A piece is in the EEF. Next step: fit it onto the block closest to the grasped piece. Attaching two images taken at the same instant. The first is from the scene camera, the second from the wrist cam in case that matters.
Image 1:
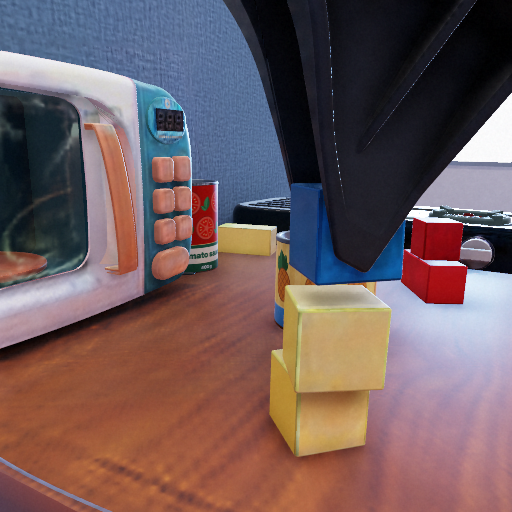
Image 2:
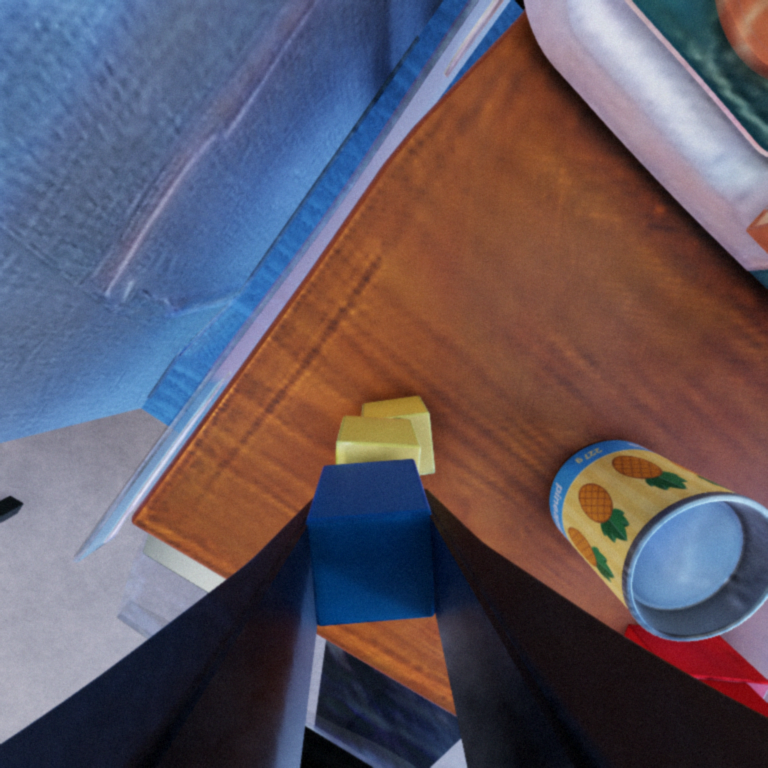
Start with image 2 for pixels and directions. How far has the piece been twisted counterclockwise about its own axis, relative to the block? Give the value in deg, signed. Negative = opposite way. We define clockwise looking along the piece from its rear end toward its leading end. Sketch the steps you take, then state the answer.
Across its leading end, its midline runs from (327, 507) to (416, 500)
Matched to the block, that would run from (326, 503) to (416, 504)
So it's rolled about 6° counterclockwise
Final answer: 6
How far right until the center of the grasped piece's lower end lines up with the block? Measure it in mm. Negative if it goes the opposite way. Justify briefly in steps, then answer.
Leading end at (372, 504), block at (377, 484)
Gap along the axis ≈ 8.7 mm
Pushed straight on, it lands at (371, 489)
Its miss has a component of 5.3 px left
Scale that way ≈ 2.9 px/mm
Offset = 5.3 / 2.9 = 1.8 mm
Final answer: 1.8
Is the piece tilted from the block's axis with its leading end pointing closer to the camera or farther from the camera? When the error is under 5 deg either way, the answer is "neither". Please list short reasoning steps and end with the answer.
If it were straight, the piece would be seen about 32° from end-on
It's seen about 31° from end-on
Its rear end leans 32 - 31 = 1° closer to the camera, so its leading end points farther from the camera
Final answer: neither
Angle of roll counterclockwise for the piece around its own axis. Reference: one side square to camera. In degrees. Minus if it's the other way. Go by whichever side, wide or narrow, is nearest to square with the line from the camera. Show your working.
Across its leading end, its midline runs from (327, 507) to (416, 500)
Square to the camera, that would run from (326, 505) to (416, 502)
So it's rolled about 3° counterclockwise
Final answer: 3
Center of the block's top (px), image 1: (333, 295)
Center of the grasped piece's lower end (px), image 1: (342, 272)
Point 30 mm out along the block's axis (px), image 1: (339, 209)
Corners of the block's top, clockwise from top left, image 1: (282, 284), (362, 283), (393, 308), (299, 310)
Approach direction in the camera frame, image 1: [-0.02, 0.98, 0.21]
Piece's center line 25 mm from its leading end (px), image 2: (372, 559)
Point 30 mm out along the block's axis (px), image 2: (379, 544)
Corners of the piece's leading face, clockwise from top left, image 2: (322, 464), (414, 457), (418, 541), (331, 548)
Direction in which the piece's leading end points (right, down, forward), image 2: [-0.04, -0.20, 0.98]
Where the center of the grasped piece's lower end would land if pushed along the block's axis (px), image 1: (340, 297)
